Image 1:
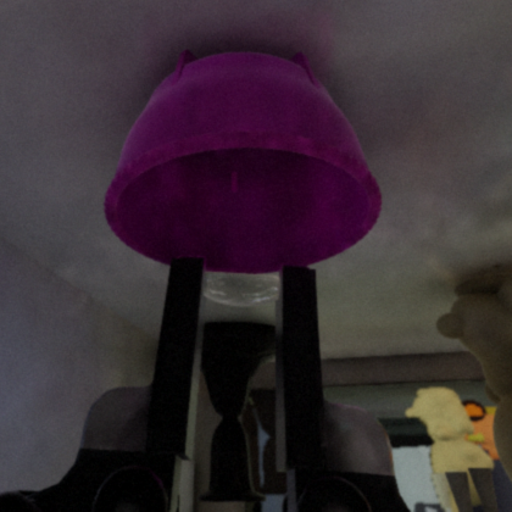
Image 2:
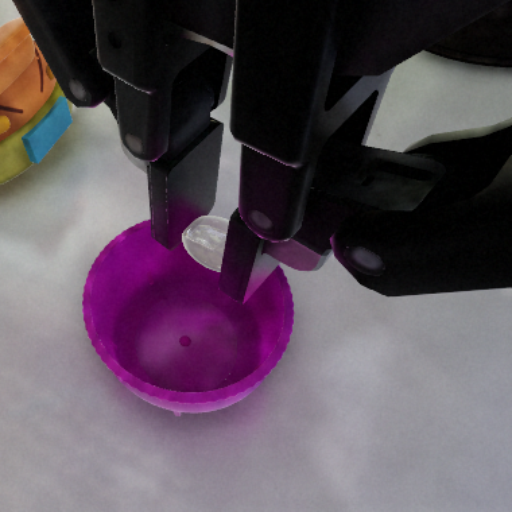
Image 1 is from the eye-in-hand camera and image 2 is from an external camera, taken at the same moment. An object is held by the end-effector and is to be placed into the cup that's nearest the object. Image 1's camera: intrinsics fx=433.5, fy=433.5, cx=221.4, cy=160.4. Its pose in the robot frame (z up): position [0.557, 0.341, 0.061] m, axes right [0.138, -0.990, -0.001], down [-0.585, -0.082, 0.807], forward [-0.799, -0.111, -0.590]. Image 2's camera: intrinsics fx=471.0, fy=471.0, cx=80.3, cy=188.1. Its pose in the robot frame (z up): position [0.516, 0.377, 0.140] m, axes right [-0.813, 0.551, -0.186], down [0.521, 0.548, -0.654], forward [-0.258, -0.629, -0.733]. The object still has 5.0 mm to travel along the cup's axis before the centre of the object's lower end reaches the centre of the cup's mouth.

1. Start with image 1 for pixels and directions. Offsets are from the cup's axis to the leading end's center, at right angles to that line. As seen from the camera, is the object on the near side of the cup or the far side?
far
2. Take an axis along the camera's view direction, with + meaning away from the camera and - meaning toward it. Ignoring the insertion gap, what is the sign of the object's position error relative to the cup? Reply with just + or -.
+
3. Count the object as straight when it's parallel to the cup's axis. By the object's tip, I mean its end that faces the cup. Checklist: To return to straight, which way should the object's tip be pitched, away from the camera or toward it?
The tip should be pitched 22° away from the camera.
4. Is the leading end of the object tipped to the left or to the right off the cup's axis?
right
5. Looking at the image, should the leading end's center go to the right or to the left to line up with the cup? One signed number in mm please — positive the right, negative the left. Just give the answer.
0
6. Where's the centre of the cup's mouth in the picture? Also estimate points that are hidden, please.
(241, 224)
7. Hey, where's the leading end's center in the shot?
(241, 273)
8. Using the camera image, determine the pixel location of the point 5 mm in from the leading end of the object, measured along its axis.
(240, 294)
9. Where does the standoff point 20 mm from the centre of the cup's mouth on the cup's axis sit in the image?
(244, 317)
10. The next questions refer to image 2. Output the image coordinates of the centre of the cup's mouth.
(182, 293)
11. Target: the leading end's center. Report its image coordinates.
(216, 249)
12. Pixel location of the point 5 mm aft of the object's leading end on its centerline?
(221, 237)
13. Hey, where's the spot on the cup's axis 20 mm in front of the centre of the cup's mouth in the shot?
(180, 255)
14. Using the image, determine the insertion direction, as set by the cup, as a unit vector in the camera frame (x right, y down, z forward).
[0.19, 0.65, 0.73]
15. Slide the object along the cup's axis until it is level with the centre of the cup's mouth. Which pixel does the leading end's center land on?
(215, 258)
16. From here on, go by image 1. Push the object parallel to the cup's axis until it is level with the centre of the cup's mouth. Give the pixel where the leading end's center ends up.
(240, 254)
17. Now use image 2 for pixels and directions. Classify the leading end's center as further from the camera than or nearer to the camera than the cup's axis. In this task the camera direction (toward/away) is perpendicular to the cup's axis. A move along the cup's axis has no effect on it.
further
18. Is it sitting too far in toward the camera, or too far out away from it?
Too far out away from it
